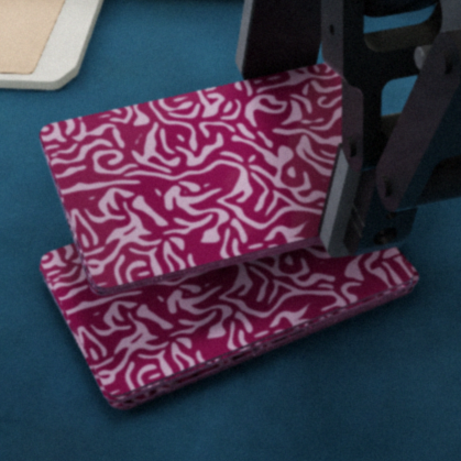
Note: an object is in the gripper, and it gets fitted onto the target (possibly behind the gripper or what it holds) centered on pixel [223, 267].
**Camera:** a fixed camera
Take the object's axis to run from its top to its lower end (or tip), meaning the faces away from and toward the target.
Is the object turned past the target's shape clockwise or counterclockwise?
clockwise
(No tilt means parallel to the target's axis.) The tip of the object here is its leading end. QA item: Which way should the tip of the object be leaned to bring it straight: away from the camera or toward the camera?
The tip should be leaned 8° toward the camera.
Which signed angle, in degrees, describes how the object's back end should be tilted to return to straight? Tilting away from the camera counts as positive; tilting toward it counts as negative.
+8°
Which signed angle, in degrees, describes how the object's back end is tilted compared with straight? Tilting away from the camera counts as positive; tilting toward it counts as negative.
-8°
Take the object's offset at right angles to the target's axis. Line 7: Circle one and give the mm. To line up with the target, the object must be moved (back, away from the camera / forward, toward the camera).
Forward, toward the camera, 15 mm
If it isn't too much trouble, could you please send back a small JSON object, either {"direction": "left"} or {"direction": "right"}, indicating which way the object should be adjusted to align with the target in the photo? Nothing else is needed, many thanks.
{"direction": "left"}
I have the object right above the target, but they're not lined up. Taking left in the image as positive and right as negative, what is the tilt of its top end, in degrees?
-7°
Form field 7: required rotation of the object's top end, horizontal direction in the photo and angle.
Left, 7°
